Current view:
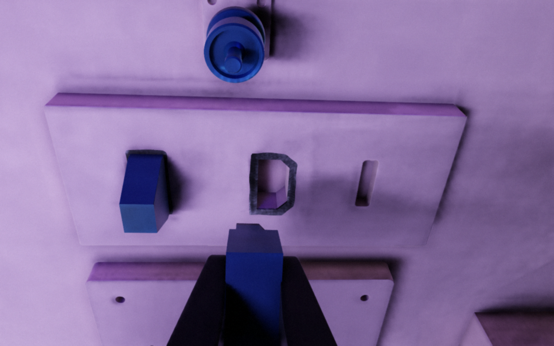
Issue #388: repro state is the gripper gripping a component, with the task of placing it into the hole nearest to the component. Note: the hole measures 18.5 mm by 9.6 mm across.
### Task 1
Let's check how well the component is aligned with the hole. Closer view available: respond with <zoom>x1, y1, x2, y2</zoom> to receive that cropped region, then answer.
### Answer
<zoom>100, 66, 380, 346</zoom>
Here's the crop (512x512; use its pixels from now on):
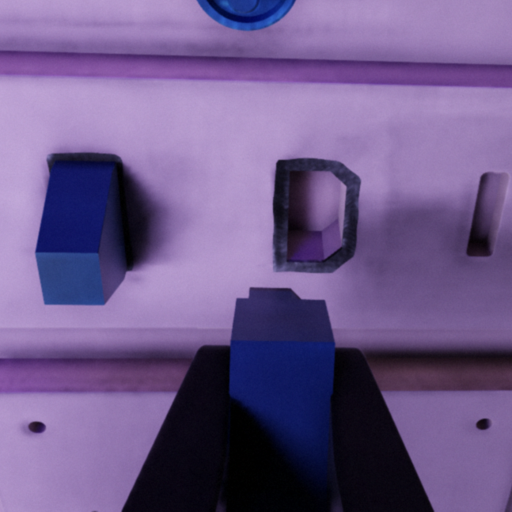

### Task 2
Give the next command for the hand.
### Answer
Tilt the component's rear end 23 deg away from the camera, pivoting on its leading end. Shift the component 6.8 mm right and 5.4 mm towards the camera. Then slide it straight in.

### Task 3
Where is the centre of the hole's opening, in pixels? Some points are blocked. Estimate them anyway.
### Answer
(316, 218)

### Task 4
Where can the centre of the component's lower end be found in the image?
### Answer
(277, 346)

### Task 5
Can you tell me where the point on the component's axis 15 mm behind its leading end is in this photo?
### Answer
(278, 390)

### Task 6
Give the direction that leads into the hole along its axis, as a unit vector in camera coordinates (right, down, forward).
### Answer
[-0.05, -0.54, 0.84]

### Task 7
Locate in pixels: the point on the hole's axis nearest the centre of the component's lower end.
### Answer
(324, 315)

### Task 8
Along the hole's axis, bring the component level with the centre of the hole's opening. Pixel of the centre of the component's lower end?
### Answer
(277, 246)

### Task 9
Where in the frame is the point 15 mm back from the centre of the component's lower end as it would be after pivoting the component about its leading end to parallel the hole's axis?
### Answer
(277, 429)
